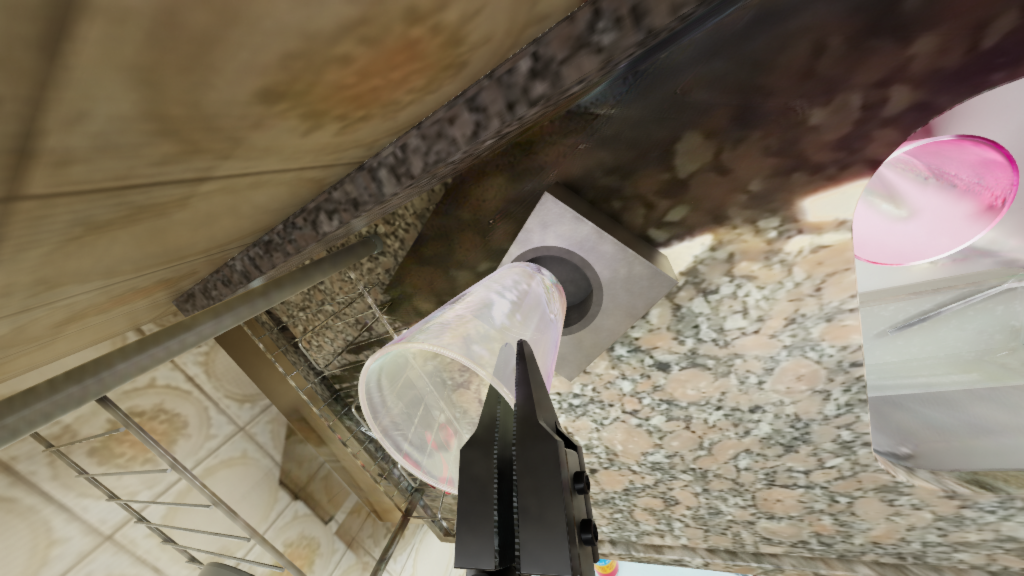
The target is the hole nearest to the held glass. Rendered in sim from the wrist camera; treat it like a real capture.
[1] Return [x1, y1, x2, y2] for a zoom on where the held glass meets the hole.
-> [360, 220, 690, 550]
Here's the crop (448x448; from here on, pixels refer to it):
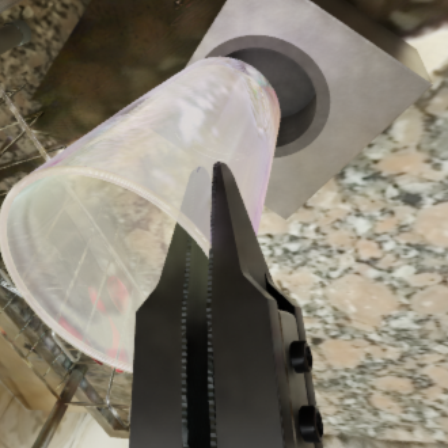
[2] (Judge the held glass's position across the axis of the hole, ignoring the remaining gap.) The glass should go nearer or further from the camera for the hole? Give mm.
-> Further, 2.3 mm.
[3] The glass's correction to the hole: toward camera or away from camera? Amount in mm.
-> Away from camera, 2.3 mm.
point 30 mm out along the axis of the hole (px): [247, 129]
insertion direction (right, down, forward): [0.28, -0.44, 0.85]
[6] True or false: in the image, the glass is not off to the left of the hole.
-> False
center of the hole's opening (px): [258, 100]
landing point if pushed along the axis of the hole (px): [236, 87]
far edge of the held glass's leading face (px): [207, 150]
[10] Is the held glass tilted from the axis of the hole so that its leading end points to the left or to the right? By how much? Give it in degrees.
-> right, 3°
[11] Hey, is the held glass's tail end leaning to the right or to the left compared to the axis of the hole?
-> left
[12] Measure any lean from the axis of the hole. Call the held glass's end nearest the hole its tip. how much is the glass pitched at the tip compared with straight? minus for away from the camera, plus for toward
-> -3°
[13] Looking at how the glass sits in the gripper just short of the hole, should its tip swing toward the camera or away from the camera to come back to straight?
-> Its tip should swing 3° toward the camera.
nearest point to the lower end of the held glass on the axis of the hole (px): [249, 123]
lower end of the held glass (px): [225, 108]
